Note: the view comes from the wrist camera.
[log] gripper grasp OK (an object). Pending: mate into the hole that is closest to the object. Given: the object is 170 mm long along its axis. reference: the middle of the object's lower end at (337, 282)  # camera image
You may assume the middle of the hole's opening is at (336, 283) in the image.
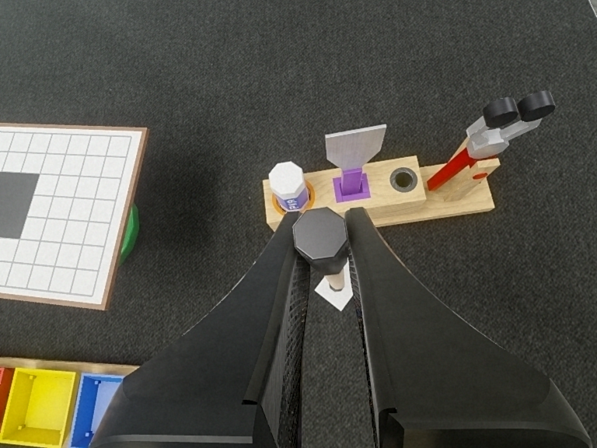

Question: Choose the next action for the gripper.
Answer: It's lined up and straight, so guide it straight in.
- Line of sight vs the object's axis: 4°
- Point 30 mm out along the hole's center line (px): (336, 280)
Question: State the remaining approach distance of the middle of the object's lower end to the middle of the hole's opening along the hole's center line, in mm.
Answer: Hard to tell when looking along the axis: about 21 to 49 mm. A side view would settle it.
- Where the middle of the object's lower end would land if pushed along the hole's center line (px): (337, 284)
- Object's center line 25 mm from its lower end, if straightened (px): (337, 279)
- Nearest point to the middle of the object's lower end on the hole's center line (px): (336, 281)
